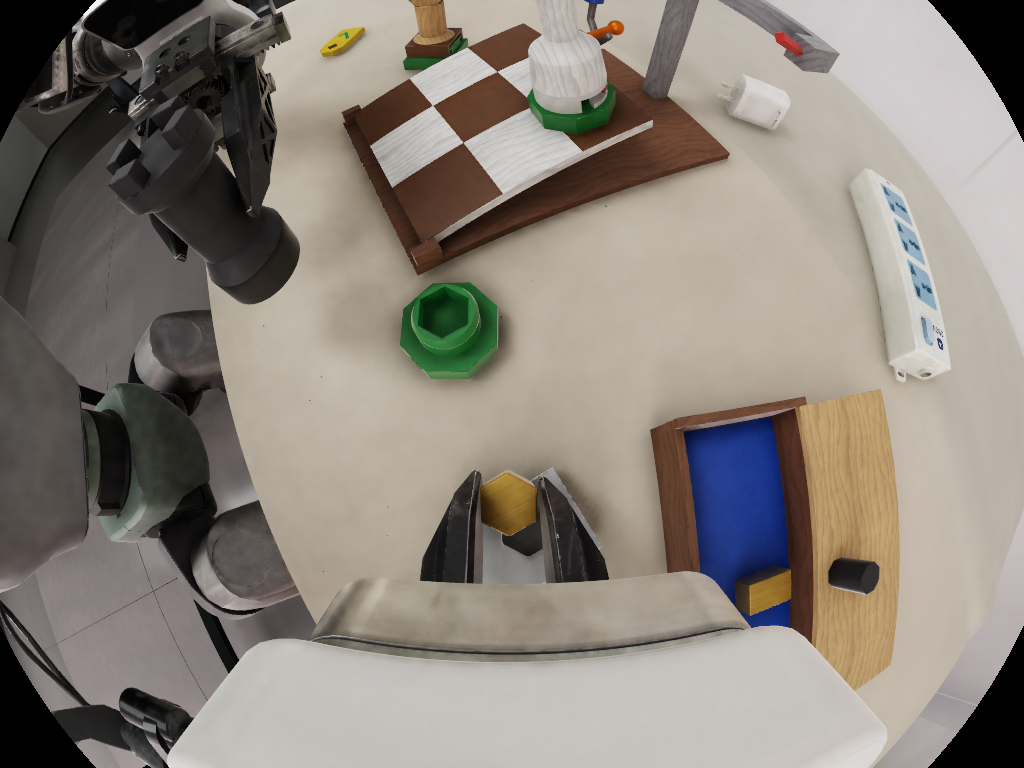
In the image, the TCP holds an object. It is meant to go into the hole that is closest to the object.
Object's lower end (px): (508, 497)
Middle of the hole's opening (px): (528, 531)
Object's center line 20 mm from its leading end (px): (508, 504)
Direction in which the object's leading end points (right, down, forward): [0.00, 0.17, 0.99]
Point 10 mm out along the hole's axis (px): (529, 534)
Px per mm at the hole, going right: 2.5

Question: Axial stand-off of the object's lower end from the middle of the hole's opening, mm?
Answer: Can't tell exactly from nearly end-on: about 0 to 12 mm. A look from the side would settle it.
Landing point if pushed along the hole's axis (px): (508, 497)

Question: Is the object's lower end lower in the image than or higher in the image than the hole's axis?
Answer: Higher

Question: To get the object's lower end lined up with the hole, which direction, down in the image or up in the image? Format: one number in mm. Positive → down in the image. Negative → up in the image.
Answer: 14.0

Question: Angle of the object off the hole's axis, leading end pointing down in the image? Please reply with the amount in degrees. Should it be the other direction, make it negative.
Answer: -5

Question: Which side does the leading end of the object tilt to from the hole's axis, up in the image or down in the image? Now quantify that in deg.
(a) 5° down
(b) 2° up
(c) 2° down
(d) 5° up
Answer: d

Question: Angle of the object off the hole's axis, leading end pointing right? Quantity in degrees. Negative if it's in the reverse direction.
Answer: 0

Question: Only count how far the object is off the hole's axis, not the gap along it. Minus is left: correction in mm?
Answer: 8.0 mm

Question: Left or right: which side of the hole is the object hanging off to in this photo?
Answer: left
